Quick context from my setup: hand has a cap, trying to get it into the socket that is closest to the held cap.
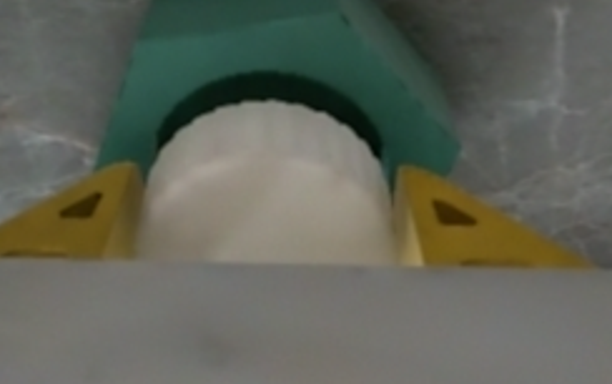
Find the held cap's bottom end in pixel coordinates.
(266, 208)
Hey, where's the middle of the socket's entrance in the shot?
(267, 174)
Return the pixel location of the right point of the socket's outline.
(388, 180)
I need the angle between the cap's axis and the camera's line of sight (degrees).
36°
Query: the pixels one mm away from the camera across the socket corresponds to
4.6
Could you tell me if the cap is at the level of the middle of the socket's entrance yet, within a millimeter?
no
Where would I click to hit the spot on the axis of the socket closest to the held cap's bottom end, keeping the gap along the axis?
(266, 199)
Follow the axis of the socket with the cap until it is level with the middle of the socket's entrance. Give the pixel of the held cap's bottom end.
(267, 183)
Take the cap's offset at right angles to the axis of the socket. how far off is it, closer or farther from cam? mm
farther, 1.9 mm
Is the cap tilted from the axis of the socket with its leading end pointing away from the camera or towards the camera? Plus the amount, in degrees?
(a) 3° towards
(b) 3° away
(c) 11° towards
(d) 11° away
b
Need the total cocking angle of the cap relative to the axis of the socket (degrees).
3°
